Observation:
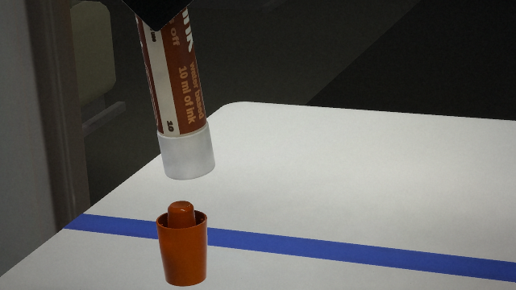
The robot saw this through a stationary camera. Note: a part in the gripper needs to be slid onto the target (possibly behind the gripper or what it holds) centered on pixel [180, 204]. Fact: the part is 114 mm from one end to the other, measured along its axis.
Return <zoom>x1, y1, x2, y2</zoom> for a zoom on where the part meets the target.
<zoom>100, 70, 270, 240</zoom>
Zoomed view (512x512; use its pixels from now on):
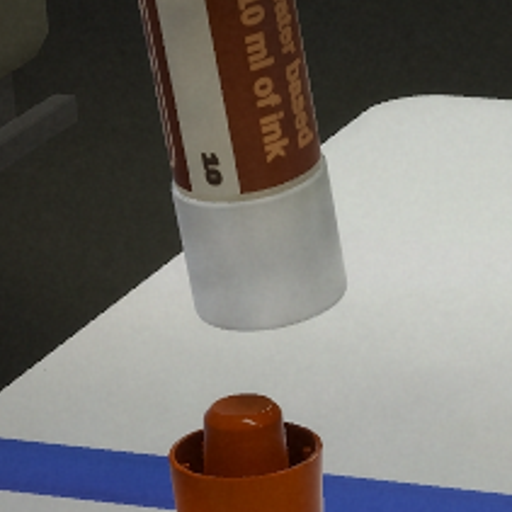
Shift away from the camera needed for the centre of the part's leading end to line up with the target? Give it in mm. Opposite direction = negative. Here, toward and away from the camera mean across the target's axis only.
-3.9
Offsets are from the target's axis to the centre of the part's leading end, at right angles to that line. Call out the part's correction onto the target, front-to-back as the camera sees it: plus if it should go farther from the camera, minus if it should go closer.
-3.9 mm
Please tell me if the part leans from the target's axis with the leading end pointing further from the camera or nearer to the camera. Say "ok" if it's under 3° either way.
further
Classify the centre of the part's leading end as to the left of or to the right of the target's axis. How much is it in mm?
right, 4.4 mm
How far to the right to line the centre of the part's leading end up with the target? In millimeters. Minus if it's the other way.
-4.4
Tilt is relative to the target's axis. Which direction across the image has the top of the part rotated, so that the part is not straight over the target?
Left
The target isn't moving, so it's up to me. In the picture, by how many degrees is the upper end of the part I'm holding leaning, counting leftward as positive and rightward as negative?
6°
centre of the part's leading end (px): x=271, y=297
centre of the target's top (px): x=241, y=404
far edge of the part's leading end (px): x=268, y=265
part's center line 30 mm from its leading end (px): x=227, y=59
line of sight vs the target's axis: 68°
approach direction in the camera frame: [0.05, 0.94, 0.33]
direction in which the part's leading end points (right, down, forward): [0.14, 0.90, 0.41]
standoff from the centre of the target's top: 11.5 mm
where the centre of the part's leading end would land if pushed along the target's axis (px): x=278, y=389
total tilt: 7°
